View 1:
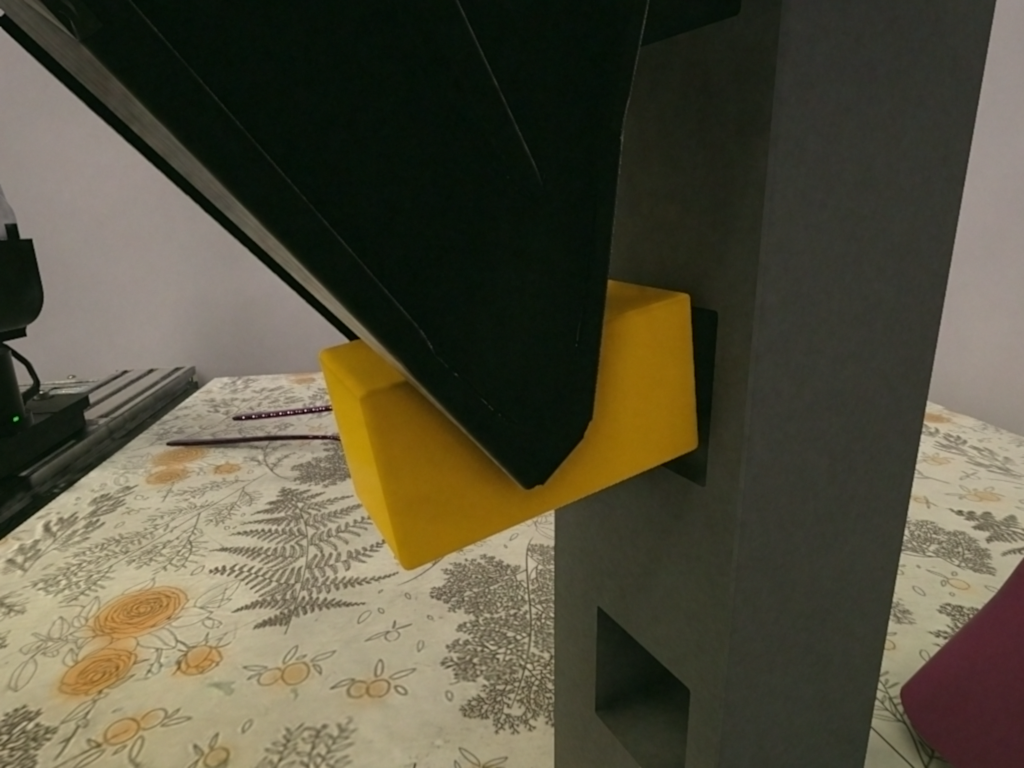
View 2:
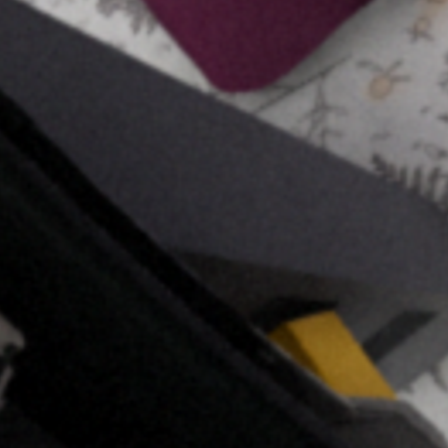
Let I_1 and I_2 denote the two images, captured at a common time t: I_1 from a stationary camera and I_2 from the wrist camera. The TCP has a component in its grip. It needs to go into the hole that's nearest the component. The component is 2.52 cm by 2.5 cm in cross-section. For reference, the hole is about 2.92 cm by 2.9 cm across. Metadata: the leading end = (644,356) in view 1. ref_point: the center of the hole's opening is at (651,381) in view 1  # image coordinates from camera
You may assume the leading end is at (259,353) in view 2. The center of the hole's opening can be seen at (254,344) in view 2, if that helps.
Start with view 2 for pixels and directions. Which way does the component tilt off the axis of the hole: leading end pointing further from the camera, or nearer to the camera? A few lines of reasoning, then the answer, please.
If it were straight, the component would be seen about 74° from end-on
It's seen about 83° from end-on
Its tail end leans 83 - 74 = 9° further from the camera, so its leading end points nearer to the camera
Final answer: Nearer
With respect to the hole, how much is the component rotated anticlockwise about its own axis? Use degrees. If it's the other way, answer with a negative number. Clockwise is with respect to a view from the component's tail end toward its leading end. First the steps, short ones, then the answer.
Across its leading end, its midline runs from (210,389) to (310,314)
Matched to the hole, that would run from (210,389) to (310,314)
So it's rolled about 0°
Final answer: 0
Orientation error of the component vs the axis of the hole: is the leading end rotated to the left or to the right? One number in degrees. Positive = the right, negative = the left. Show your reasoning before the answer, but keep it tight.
Leading end at (259,353)
10 mm back along its center line: (290,397)
If it were straight, that would be at (287,398)
The difference has a component of 2.9 px to the right
At about 5.53 px/mm, that's 2.9 / 5.53 = 0.5 mm
Its tail end leans asin(0.5 / 10) = 3° that way, so its leading end points to the left
Final answer: -3
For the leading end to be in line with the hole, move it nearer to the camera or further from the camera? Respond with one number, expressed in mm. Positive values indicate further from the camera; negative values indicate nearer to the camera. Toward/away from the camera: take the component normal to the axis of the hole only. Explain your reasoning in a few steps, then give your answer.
View 2: leading end at (259,353), hole at (254,344)
View 1: leading end at (644,356), hole at (651,381)
Let g be the gap along the axis, d the offset away from view 2's camera, and s the offset to the right in view 2
s ≈ 0.0 mm
In view 2 it looks 1.9 mm out along the axis: 0.96 g + 0.28 d = 1.9
In view 1 it looks -4.4 mm across the axis (down is positive): 0.72 d + 0.7 s = -4.4
Solving: g = 3.8 mm, d = -6.1 mm
Final answer: 6.1
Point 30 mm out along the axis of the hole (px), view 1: (499,409)
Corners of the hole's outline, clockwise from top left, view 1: (604,289), (718,311), (705,488), (601,434)
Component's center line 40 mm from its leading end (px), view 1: (422,432)
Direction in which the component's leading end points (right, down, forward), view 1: [0.88, -0.29, 0.39]
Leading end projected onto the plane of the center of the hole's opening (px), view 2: (249,336)
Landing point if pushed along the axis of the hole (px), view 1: (661,353)
